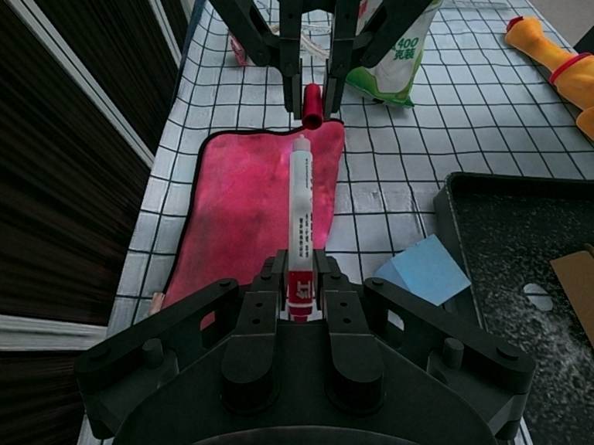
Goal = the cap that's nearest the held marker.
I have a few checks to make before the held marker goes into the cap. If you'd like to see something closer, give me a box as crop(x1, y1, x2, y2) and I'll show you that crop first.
crop(230, 70, 390, 230)
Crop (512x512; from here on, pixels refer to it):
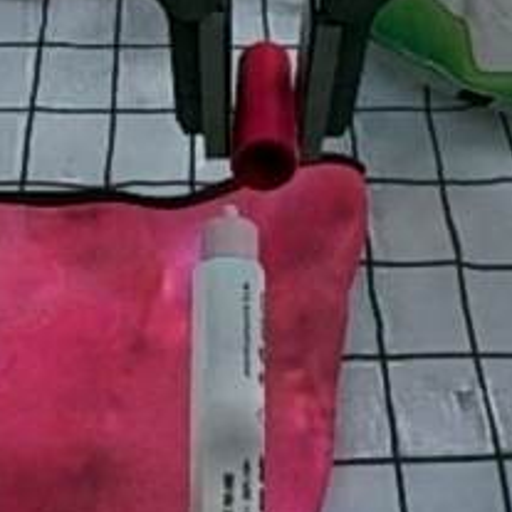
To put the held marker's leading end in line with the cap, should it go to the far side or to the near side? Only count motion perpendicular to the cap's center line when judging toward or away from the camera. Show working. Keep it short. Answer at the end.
Leading end at [228, 205], cap at [264, 166]
Gap along the axis ≈ 21.3 mm
Pushed straight in, it lands at [230, 136]
Its miss has a component of 30.4 px to the near side
Scale that way ≈ 3.52 px/mm
Offset = 30.4 / 3.52 = 8.6 mm
So: Far side
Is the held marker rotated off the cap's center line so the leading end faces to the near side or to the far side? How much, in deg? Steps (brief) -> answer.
If it were straight, the held marker would be seen about 45° from end-on
It's seen about 60° from end-on
Its back end leans 60 - 45 = 15° to the far side, so its leading end points to the near side
So: 15 degrees to the near side
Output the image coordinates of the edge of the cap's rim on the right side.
[293, 166]
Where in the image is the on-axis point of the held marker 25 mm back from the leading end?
[228, 315]
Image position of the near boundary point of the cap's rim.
[264, 142]
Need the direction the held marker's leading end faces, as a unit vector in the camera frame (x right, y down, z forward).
[0.01, -0.98, 0.17]
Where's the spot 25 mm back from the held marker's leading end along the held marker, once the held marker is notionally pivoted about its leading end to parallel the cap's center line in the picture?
[226, 297]
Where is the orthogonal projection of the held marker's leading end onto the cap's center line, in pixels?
[264, 234]
